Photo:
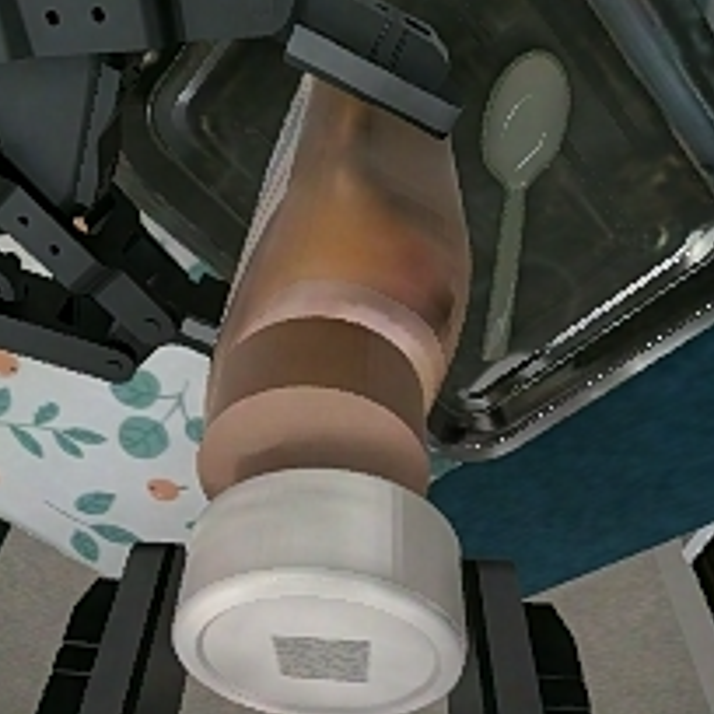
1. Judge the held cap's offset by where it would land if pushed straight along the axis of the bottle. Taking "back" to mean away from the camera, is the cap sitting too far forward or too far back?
too far back
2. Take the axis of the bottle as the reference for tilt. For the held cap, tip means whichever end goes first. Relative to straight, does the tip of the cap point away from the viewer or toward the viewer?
toward
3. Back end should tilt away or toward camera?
toward
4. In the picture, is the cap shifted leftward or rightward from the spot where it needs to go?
It's shifted rightward.
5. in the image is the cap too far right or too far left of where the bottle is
too far right
